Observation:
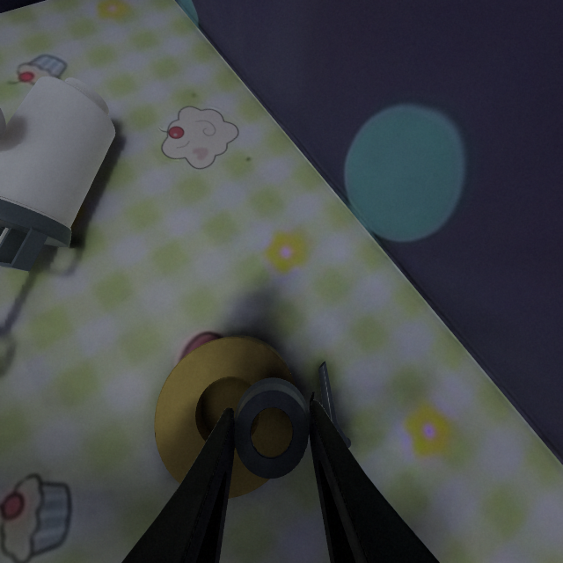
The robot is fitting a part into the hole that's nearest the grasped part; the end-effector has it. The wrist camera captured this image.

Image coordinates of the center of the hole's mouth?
[228, 411]
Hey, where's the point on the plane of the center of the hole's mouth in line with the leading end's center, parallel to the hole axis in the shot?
[271, 402]
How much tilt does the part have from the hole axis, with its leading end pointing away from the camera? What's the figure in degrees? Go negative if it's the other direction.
5
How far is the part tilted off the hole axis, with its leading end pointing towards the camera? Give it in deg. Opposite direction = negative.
-5
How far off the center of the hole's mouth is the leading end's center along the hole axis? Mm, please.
20.6 mm
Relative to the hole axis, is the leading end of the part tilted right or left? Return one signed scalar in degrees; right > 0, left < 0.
2
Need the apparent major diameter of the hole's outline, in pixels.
74 px
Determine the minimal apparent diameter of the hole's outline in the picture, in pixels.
64 px
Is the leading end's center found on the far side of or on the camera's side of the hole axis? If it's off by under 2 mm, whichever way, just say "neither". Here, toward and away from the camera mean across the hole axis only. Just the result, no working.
camera's side
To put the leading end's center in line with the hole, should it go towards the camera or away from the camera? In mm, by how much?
away, 10.2 mm
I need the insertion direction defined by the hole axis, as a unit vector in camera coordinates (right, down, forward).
[-0.06, 0.22, 0.97]
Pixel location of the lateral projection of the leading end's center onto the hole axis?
[219, 430]
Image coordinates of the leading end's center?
[272, 418]
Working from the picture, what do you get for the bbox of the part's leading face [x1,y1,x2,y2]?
[234, 377, 308, 465]
